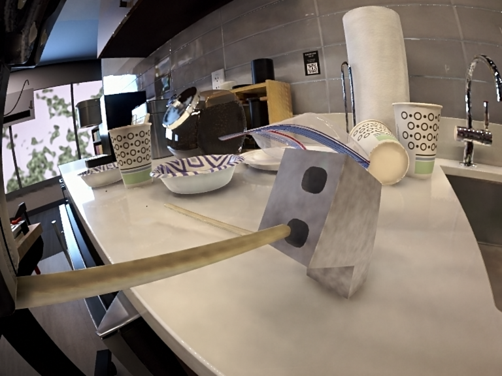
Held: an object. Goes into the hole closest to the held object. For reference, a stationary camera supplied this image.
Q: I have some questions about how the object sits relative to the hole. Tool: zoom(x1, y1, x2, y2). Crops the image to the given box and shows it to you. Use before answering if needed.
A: zoom(230, 170, 330, 270)
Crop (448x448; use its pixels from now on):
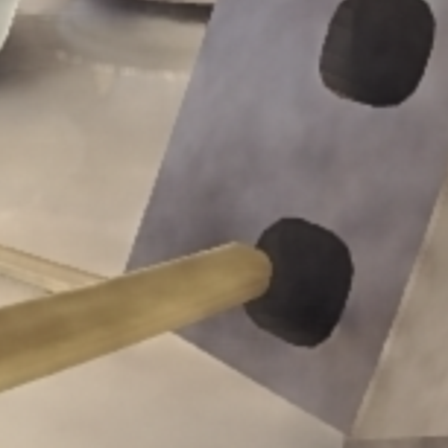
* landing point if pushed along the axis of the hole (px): [264, 272]

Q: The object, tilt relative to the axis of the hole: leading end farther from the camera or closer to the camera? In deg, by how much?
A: 11° farther

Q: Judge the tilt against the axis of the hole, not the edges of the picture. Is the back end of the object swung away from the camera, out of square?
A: No
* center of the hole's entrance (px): [295, 282]
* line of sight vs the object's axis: 34°
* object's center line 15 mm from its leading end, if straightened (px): [111, 244]
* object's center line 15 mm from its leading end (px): [133, 306]
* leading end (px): [245, 269]
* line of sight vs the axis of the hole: 39°

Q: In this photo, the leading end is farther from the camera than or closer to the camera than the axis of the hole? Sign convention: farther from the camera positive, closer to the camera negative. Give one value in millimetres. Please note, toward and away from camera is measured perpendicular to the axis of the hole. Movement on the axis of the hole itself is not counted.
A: 3.6
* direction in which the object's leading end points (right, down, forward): [0.66, -0.03, 0.75]

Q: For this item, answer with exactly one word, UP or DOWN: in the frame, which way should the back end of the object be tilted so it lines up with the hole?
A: UP

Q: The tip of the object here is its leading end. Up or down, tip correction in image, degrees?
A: Down 16°
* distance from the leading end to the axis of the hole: 3.6 mm
